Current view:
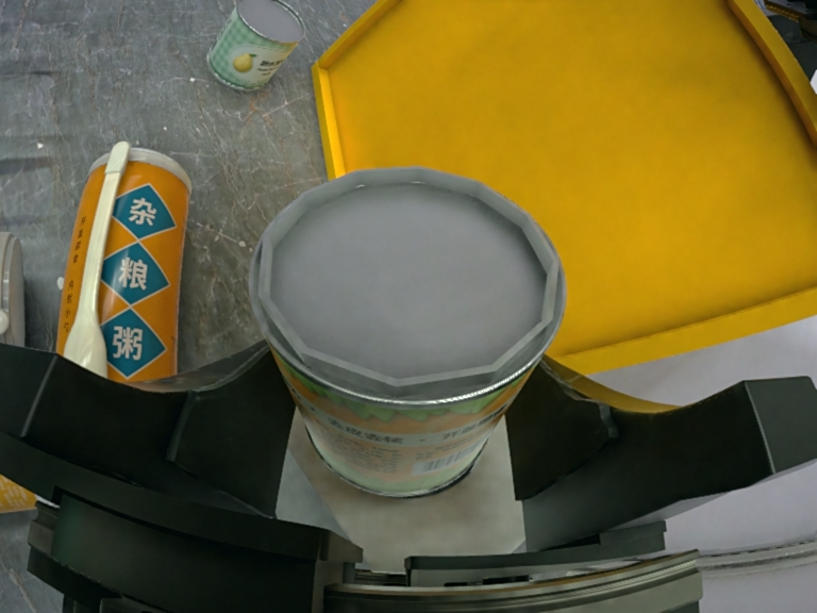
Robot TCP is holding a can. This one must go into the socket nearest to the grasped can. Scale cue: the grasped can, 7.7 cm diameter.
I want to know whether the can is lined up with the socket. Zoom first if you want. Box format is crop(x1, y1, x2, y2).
crop(170, 170, 610, 610)
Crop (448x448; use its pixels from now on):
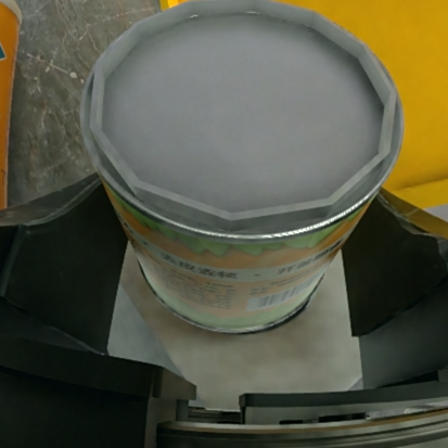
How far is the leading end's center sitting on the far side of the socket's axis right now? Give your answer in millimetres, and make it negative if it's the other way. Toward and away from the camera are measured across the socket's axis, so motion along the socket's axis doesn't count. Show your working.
Leading end at (233, 237), socket at (242, 251)
Gap along the axis ≈ 26.2 mm
Pushed straight in, it lands at (231, 260)
Its miss has a component of 10.0 px toward the camera
Scale that way ≈ 2.01 px/mm
Offset = 10.0 / 2.01 = 5.0 mm
Answer: -5.0
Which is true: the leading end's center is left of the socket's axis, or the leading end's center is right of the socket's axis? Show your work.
Leading end at (233, 237), socket at (242, 251)
Gap along the axis ≈ 26.2 mm
Pushed straight in, it lands at (231, 260)
Its miss has a component of 9.8 px left
Scale that way ≈ 2.19 px/mm
Offset = 9.8 / 2.19 = 4.5 mm
Answer: left
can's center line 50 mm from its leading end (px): (238, 165)
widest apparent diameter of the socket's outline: 168 px
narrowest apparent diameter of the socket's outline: 153 px
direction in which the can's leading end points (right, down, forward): [-0.05, 0.62, 0.78]
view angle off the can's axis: 24 degrees
